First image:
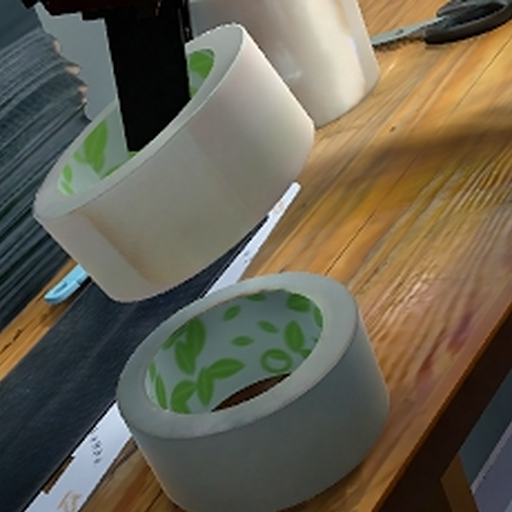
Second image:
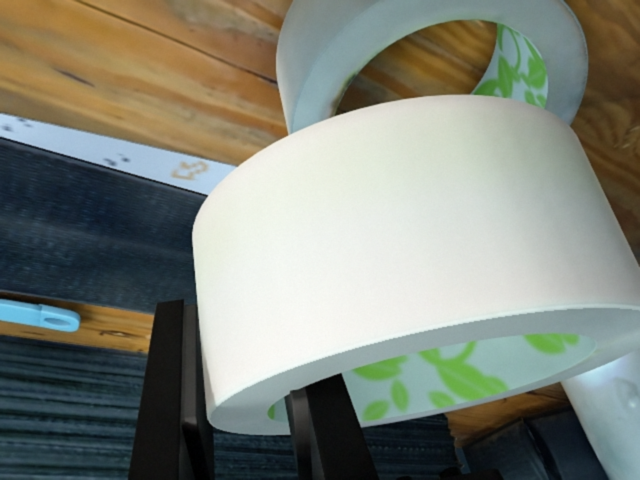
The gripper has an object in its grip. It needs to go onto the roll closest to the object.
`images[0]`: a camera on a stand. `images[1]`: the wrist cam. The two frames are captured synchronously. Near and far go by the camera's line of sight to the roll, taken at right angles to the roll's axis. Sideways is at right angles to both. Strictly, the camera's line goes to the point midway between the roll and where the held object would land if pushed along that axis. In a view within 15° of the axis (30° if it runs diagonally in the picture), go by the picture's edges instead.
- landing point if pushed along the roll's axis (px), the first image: (247, 302)
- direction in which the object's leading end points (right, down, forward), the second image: [-0.17, -0.88, 0.44]
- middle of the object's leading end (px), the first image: (203, 207)
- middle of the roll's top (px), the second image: (439, 125)
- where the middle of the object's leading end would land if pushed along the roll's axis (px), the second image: (349, 119)
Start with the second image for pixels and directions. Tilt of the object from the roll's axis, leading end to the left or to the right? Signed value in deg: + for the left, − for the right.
-6
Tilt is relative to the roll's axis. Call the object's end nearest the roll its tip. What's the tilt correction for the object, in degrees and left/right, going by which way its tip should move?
6° left
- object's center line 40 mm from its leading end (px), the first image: (142, 132)
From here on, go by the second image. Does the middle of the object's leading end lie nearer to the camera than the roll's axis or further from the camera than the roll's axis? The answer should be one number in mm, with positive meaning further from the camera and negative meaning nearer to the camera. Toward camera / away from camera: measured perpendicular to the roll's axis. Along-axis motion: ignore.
-19.1
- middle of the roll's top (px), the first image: (231, 349)
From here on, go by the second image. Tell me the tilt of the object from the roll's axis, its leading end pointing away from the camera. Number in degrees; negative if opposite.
-13
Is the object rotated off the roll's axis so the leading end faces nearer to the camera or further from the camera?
nearer
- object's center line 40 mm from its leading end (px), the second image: (421, 365)
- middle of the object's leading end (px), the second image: (385, 224)
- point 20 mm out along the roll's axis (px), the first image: (212, 311)
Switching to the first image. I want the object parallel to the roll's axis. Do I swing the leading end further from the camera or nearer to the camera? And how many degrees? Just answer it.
further, 4°
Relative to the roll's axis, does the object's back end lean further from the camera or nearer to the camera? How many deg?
further, 4°
